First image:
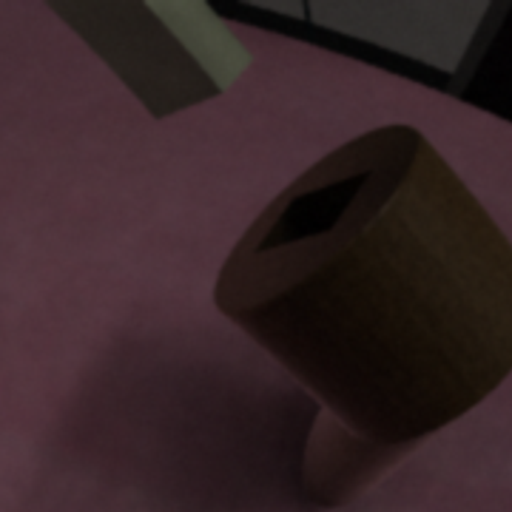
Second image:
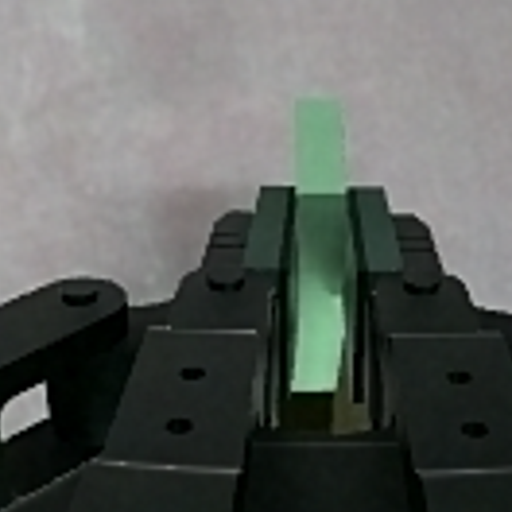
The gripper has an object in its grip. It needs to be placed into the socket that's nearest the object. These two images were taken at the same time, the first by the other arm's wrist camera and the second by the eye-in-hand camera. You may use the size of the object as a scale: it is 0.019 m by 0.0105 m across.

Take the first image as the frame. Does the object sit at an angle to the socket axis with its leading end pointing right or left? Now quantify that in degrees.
left, 5°
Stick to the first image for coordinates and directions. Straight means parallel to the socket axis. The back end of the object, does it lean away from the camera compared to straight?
No
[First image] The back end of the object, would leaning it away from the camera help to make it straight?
Yes
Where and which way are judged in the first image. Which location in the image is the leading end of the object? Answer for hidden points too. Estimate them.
x=203, y=89
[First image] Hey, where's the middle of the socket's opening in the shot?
x=310, y=212
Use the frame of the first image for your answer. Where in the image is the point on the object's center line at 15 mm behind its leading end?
x=142, y=26
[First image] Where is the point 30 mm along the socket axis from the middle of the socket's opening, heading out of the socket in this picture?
x=187, y=97
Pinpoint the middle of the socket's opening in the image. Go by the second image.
x=304, y=406
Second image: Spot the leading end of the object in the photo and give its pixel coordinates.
x=311, y=352
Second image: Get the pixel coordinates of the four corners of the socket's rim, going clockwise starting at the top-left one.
x=273, y=367, x=334, y=367, x=337, y=448, x=273, y=448
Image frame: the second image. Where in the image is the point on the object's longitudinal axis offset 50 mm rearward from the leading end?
x=316, y=233
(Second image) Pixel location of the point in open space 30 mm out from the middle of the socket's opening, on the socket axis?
x=304, y=341
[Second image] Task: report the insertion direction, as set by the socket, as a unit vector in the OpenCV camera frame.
[-0.04, 0.80, 0.60]
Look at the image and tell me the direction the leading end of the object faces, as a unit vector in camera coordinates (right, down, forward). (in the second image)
[-0.06, 0.70, 0.71]
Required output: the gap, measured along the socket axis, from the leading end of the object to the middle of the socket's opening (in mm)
29.2 mm
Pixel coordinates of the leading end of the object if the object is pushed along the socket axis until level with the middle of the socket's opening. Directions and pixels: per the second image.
x=311, y=415
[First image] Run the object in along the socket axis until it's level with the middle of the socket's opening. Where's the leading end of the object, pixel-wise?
x=323, y=203
